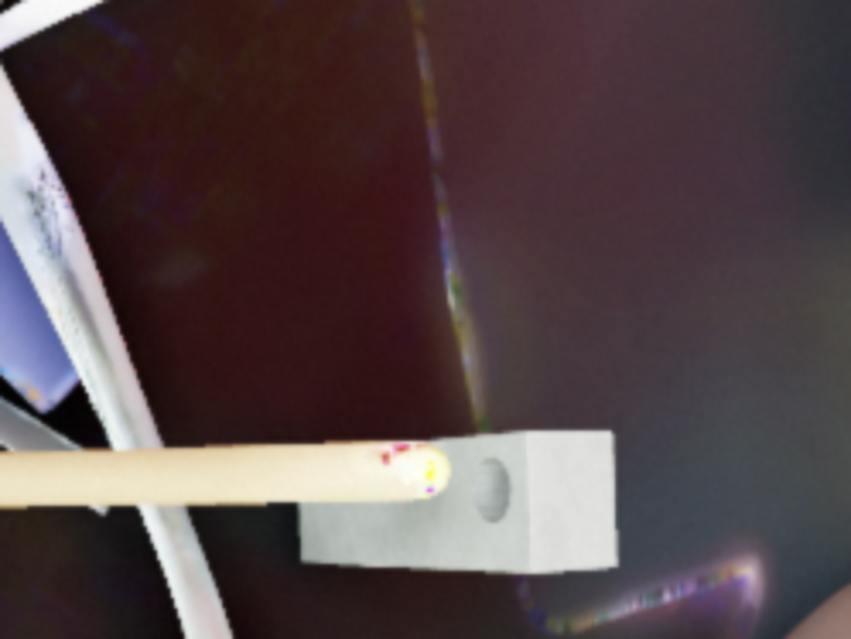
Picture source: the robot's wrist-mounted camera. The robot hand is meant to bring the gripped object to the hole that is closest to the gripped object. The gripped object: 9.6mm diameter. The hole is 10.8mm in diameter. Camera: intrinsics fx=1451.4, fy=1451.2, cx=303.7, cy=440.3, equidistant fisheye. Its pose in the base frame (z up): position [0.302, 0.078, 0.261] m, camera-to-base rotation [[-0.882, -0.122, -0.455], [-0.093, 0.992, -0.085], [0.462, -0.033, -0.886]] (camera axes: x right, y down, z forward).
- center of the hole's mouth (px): [491, 490]
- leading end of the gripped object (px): [445, 469]
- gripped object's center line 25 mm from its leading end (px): [306, 473]
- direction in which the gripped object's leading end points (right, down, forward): [0.91, -0.01, 0.41]
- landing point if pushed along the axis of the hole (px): [469, 469]
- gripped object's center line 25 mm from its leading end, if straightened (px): [310, 473]
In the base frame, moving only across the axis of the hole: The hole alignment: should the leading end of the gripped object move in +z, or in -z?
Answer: +z
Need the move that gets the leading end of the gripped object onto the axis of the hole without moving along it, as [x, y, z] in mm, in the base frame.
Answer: [-0.4, 3.4, 6.3]
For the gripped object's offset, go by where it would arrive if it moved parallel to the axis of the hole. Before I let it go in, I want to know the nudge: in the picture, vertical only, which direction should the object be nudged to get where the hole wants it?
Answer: Down
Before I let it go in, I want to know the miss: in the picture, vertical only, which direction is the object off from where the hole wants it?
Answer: Up
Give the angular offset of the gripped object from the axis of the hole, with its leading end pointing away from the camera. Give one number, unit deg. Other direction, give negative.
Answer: -3
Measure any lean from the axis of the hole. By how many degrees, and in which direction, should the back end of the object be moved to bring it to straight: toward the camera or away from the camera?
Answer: 3°, toward the camera
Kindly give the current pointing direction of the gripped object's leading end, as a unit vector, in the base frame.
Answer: [-0.99, -0.13, 0.06]
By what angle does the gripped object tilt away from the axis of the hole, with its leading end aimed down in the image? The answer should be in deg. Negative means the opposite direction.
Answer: 0
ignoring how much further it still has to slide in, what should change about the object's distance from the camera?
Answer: make it closer
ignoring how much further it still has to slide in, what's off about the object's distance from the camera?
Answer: it's too far
